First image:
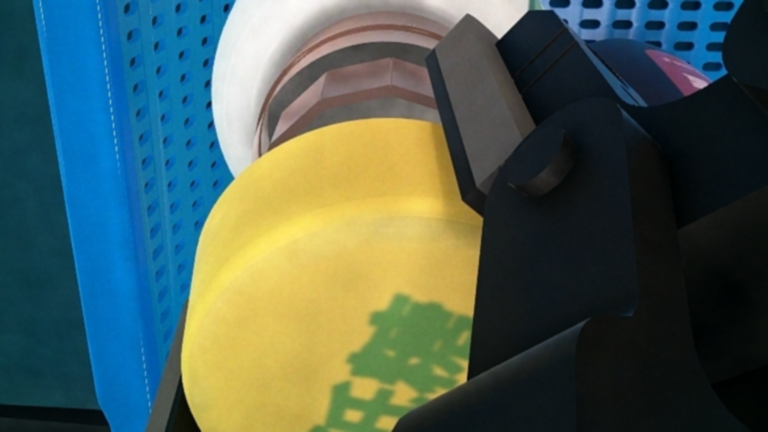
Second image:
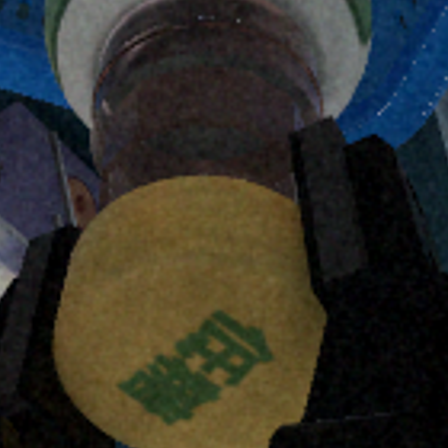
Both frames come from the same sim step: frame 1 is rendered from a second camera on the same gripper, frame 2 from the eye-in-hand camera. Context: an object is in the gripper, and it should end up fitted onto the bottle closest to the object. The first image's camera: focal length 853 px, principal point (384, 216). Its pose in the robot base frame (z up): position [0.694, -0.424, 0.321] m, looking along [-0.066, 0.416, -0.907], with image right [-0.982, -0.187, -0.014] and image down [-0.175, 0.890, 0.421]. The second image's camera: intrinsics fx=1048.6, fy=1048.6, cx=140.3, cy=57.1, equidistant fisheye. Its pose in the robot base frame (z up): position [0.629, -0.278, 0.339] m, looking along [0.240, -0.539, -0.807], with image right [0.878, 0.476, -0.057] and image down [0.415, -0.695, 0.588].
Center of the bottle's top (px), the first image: (384, 213)
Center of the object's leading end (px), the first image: (379, 278)
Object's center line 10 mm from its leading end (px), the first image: (386, 338)
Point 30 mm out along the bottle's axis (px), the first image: (380, 339)
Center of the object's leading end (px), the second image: (205, 291)
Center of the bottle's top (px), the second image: (206, 201)
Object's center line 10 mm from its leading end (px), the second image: (202, 335)
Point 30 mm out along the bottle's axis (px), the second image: (203, 351)
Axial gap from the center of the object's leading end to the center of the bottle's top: 0.0184 m
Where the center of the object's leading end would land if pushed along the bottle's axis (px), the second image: (207, 204)
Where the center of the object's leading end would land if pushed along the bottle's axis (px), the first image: (381, 210)
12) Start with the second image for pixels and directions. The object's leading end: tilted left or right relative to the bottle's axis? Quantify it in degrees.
2° right
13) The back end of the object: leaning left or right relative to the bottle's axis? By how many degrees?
2° left
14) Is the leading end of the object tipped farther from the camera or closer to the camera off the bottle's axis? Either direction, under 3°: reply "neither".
Farther
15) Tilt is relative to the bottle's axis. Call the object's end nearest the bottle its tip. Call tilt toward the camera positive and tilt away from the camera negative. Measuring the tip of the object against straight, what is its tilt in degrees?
-10°
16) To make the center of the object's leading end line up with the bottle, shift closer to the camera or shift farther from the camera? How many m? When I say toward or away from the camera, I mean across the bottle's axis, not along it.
0.0006 m closer
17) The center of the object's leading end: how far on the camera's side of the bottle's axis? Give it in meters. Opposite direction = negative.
-0.0006
